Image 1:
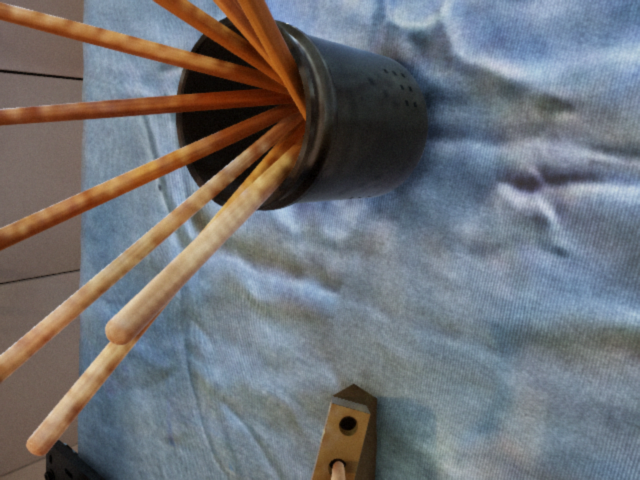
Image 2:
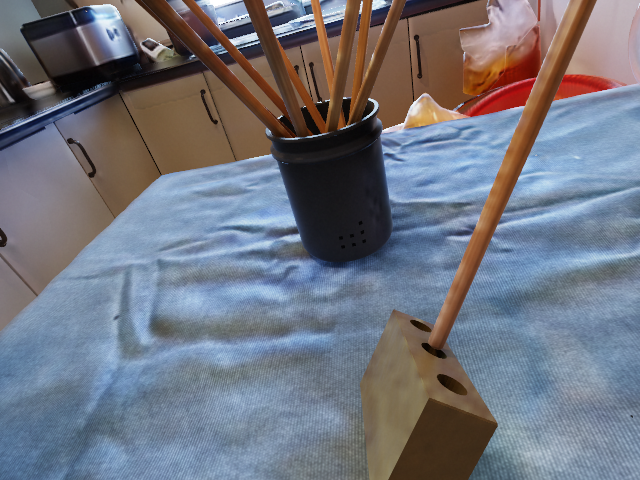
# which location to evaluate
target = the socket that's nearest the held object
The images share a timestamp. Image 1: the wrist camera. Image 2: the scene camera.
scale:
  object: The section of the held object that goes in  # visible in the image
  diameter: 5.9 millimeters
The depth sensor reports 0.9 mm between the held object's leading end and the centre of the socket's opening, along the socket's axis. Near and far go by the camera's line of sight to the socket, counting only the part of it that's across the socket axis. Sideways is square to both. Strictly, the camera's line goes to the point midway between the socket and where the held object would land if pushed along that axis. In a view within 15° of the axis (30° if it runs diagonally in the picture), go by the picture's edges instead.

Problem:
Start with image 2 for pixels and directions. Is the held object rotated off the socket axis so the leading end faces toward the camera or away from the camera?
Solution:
toward
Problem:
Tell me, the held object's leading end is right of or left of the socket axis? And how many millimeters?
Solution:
left, 0.4 mm
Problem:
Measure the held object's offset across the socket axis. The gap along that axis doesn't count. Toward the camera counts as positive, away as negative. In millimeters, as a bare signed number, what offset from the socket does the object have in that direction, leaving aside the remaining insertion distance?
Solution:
-1.0
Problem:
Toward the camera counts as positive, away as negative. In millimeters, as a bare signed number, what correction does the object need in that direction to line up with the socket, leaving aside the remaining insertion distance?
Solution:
1.0
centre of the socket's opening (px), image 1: (337, 468)
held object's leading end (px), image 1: (338, 466)
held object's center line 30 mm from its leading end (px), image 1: (338, 477)
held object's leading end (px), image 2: (434, 347)
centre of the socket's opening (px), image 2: (433, 350)
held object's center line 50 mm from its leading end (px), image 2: (489, 218)
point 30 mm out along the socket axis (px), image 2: (470, 276)
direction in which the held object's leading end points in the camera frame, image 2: [-0.34, 0.93, 0.14]
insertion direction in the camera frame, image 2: [-0.36, 0.91, 0.19]
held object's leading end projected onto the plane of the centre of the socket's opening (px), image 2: (433, 349)
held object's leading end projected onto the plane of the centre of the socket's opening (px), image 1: (338, 466)
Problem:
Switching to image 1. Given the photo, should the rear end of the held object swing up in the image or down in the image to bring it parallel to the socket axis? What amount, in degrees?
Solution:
down, 3°
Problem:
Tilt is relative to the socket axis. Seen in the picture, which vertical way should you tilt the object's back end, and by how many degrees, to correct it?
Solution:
Down, 3°
